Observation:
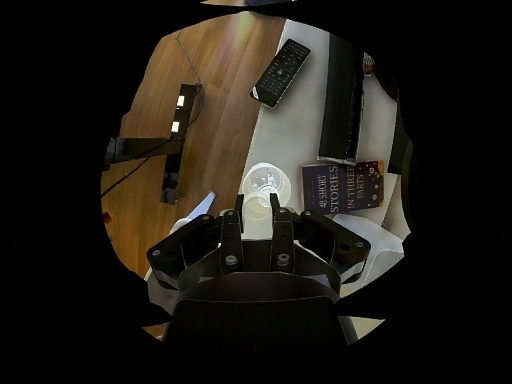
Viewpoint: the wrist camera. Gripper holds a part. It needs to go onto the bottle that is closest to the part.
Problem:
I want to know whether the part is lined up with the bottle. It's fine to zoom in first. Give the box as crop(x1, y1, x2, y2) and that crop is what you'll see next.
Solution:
crop(200, 150, 300, 250)
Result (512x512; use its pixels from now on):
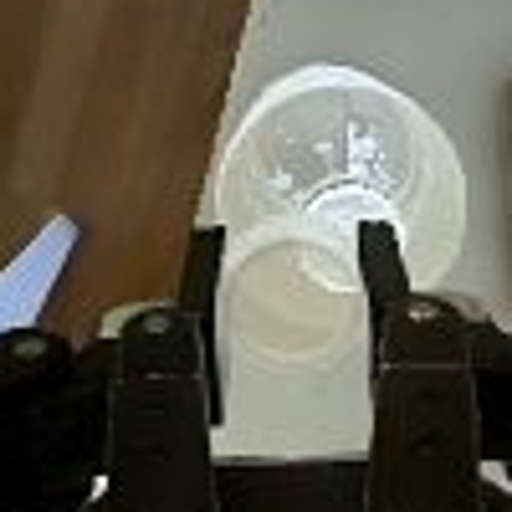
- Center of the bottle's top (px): (352, 243)
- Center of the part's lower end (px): (292, 285)
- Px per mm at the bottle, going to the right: 4.8
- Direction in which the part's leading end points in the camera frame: [0.00, -0.26, 0.97]
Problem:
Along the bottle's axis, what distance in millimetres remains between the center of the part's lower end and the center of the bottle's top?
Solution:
Unclear from nearly end-on: about 12 to 34 mm. A look from the side would help.
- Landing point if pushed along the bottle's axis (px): (293, 258)
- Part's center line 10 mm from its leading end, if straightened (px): (292, 299)
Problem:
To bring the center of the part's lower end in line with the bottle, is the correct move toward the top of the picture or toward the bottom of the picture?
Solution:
Up
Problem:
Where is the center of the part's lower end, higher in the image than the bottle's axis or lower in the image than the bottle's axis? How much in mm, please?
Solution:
3.2 mm lower
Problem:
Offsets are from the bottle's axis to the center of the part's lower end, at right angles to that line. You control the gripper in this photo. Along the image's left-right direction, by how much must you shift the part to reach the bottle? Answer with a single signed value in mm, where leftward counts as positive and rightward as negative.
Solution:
-12.2 mm
